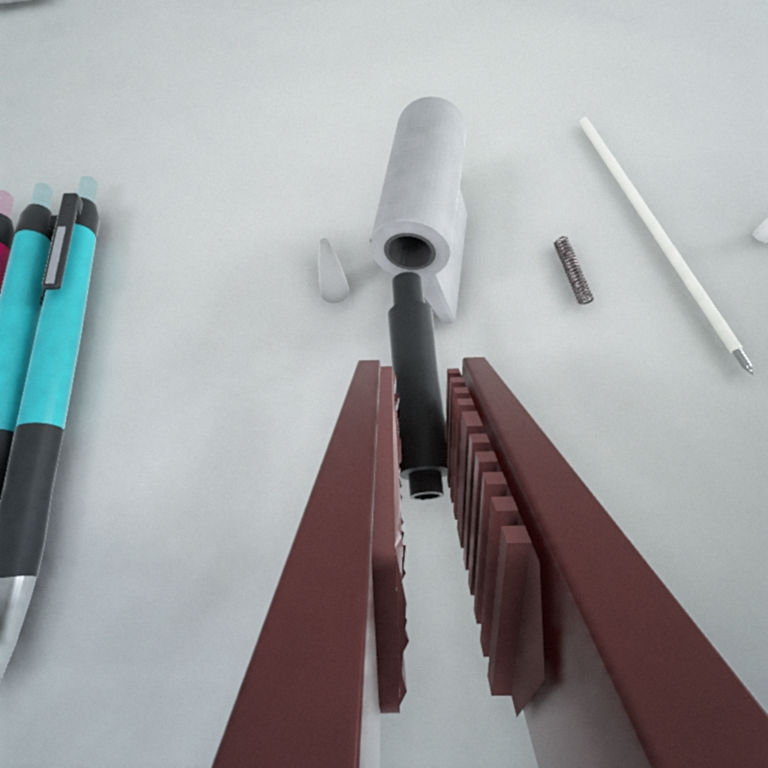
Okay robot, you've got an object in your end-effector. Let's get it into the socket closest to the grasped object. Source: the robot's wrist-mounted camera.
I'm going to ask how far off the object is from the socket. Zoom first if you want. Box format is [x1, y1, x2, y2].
[310, 200, 530, 420]
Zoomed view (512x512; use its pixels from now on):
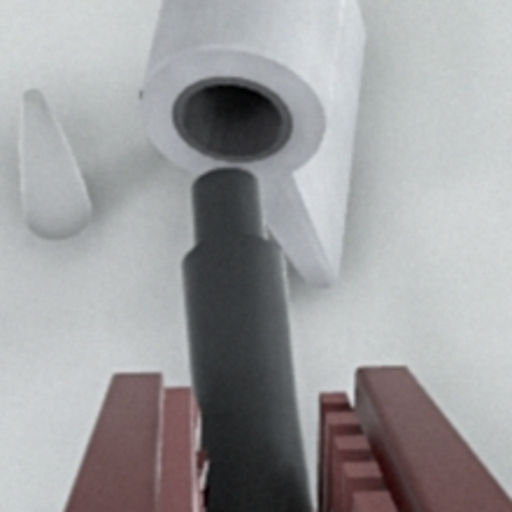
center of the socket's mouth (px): [231, 121]
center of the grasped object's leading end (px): [225, 191]
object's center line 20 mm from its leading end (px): [241, 368]
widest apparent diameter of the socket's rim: 104 px
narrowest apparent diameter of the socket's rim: 72 px
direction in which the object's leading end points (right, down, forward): [-0.05, -0.89, 0.46]
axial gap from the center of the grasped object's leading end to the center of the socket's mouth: 8.4 mm
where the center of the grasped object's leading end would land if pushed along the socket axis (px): [236, 125]
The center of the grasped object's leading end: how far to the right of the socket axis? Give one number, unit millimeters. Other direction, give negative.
0.5
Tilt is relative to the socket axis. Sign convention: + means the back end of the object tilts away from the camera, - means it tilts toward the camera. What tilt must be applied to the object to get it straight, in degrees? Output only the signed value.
+3.4
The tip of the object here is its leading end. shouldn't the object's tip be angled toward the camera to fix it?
yes
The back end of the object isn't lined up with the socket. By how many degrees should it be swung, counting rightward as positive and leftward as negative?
-11.9°
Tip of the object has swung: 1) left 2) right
1
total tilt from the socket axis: 12.4°
